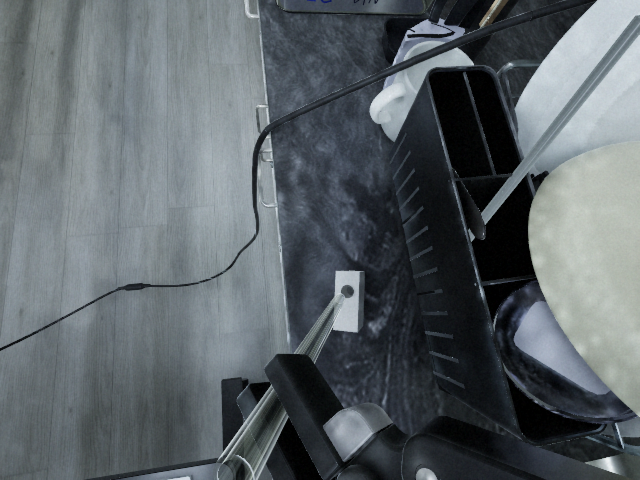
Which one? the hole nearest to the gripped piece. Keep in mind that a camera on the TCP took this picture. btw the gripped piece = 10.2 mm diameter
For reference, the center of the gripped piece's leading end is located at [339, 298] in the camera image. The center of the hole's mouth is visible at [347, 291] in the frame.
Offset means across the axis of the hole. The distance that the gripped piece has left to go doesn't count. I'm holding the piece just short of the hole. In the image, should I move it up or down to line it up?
up

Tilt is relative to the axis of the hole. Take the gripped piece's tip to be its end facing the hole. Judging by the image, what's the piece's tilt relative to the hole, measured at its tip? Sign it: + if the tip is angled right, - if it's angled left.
-6.3°

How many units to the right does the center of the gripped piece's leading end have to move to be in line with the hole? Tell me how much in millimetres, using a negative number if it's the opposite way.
4.8

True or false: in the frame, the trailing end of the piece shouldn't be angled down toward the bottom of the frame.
True

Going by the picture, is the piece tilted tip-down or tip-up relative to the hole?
tip-up
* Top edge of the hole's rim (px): [347, 284]
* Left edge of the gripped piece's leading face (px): [334, 298]
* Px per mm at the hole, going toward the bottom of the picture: 1.1
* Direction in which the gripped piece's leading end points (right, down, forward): [0.18, 0.00, 0.98]
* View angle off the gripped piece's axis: 12.9°

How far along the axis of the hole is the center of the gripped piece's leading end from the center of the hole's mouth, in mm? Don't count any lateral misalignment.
Can't tell exactly from nearly end-on: roughly 1 to 31 mm. A look from the side would help.
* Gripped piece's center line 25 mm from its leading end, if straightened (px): [333, 301]
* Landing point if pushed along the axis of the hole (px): [342, 297]
